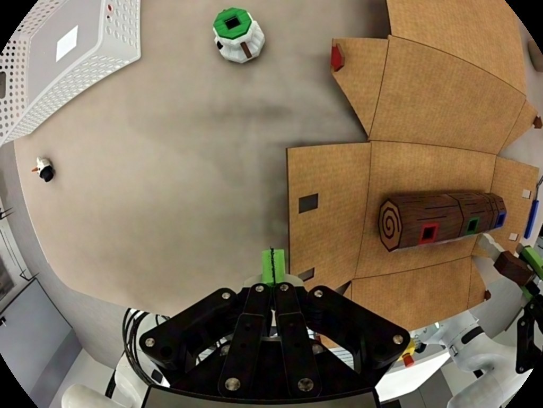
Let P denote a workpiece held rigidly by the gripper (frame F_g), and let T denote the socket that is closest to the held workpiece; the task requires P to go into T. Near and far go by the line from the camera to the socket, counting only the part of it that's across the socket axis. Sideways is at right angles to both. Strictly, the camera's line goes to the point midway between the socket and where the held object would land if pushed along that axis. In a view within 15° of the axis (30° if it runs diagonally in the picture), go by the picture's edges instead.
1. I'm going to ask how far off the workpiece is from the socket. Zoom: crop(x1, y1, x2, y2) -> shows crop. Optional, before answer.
crop(430, 190, 530, 290)
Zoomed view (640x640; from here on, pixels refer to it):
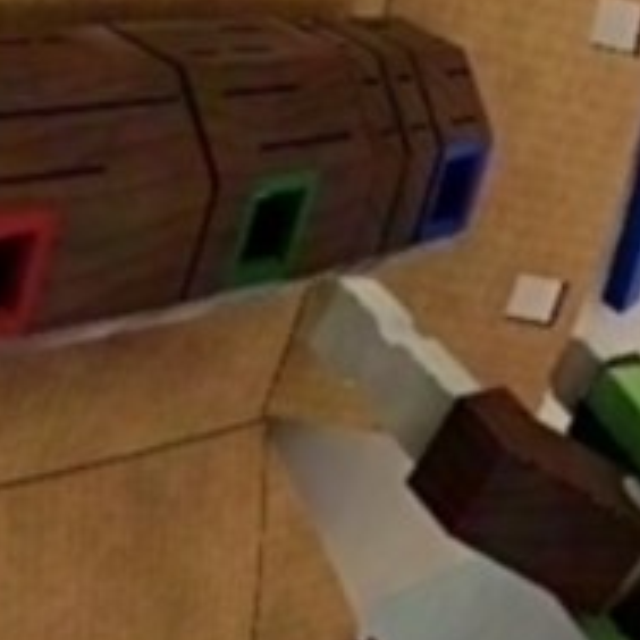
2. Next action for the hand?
Swing the workpiece's back end 7° up in the image and 3° towards the camera, pivoting on its leading end. Turn it 6° counterclockwise, as seen from its back end. Shift the workpiece 3.6 mm up in the image and 3.0 mm away from the camera. Then slide it straight in.
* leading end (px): [329, 299]
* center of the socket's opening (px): [271, 231]
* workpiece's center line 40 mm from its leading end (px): [478, 458]
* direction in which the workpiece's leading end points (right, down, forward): [0.01, -0.48, 0.88]
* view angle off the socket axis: 58°
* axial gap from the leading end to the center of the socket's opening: 19.7 mm
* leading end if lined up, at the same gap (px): [346, 284]
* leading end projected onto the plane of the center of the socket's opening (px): [255, 244]
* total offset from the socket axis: 4.6 mm
